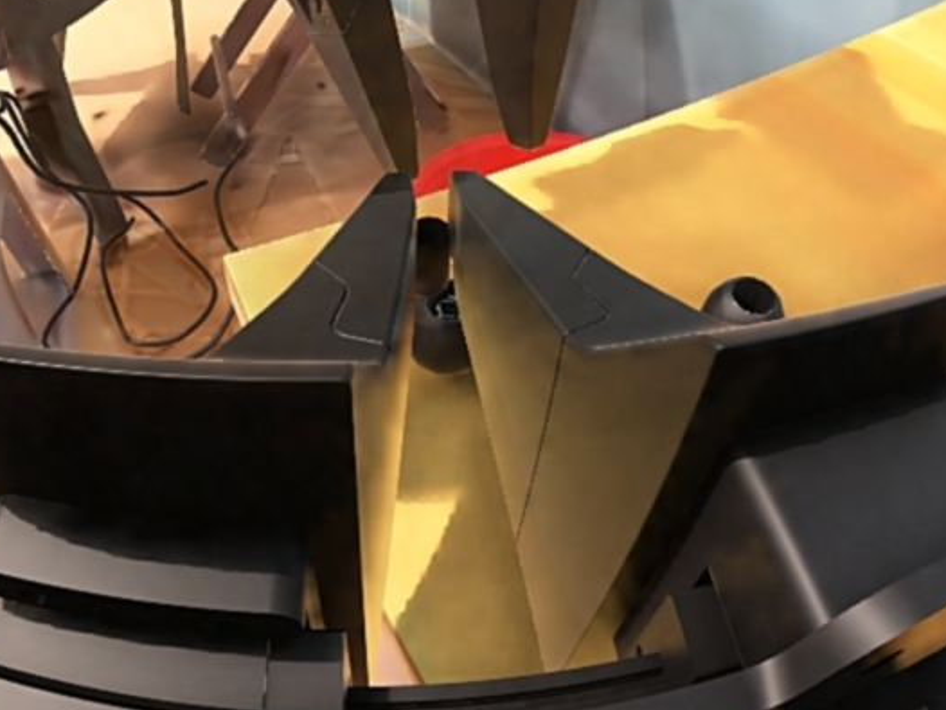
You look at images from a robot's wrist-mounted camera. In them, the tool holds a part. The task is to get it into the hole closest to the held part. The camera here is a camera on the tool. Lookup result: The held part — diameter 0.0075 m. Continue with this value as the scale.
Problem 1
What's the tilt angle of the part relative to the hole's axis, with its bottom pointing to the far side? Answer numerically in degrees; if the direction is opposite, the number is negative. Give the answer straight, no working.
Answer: 2
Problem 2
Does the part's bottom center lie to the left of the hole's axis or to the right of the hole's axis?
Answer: left
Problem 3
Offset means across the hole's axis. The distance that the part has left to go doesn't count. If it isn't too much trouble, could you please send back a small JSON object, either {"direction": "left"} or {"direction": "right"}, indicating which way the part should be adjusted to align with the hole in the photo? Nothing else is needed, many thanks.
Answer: {"direction": "right"}
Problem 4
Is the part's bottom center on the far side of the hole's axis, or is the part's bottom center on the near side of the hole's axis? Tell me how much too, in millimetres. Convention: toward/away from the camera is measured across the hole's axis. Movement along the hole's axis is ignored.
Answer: 2 mm to the far side
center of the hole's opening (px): (451, 300)
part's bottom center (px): (427, 281)
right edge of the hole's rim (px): (477, 301)
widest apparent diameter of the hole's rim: 51 px
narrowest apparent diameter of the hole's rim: 38 px
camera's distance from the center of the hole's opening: 12.2 cm
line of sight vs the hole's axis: 43°
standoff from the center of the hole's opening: 3 mm
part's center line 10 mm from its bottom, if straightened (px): (429, 240)
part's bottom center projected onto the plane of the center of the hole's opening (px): (426, 291)
